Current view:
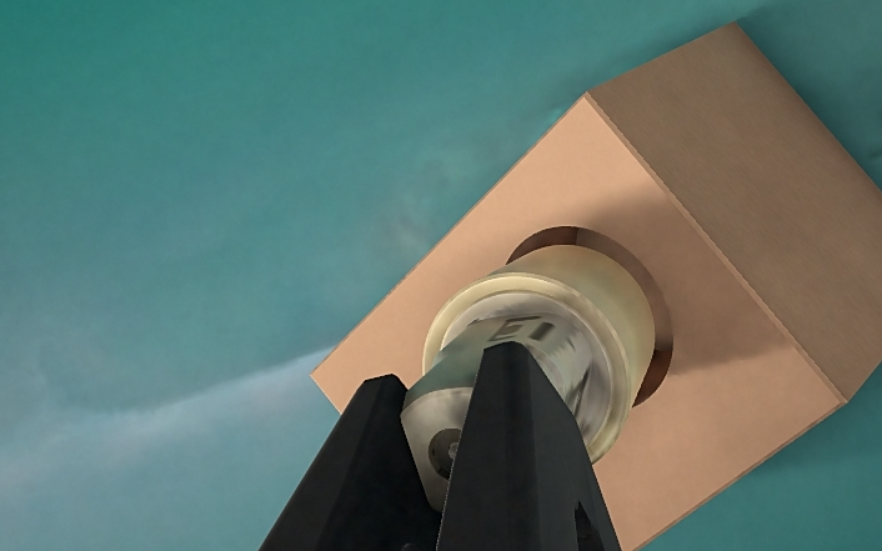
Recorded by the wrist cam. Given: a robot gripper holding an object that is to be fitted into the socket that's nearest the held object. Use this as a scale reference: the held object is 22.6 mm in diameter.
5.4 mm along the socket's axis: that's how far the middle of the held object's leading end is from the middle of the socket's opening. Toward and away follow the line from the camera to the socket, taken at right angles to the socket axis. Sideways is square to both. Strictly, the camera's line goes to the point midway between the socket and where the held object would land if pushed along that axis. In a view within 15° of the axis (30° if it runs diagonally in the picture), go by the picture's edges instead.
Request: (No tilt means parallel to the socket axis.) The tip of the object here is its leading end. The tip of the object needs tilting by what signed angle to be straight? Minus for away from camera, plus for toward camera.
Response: +16°

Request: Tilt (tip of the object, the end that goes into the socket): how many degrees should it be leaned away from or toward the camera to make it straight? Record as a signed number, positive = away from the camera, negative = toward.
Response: -16°

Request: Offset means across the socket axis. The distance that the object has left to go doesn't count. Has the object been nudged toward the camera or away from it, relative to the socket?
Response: Toward it
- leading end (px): [571, 327]
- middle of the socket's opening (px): [583, 320]
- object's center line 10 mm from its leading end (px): [548, 352]
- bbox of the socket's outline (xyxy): [499, 226, 673, 412]
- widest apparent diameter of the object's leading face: 175 px
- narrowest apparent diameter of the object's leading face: 158 px
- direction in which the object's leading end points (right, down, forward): [0.24, -0.18, 0.95]
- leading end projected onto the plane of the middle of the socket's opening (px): [593, 311]
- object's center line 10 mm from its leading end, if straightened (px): [527, 360]
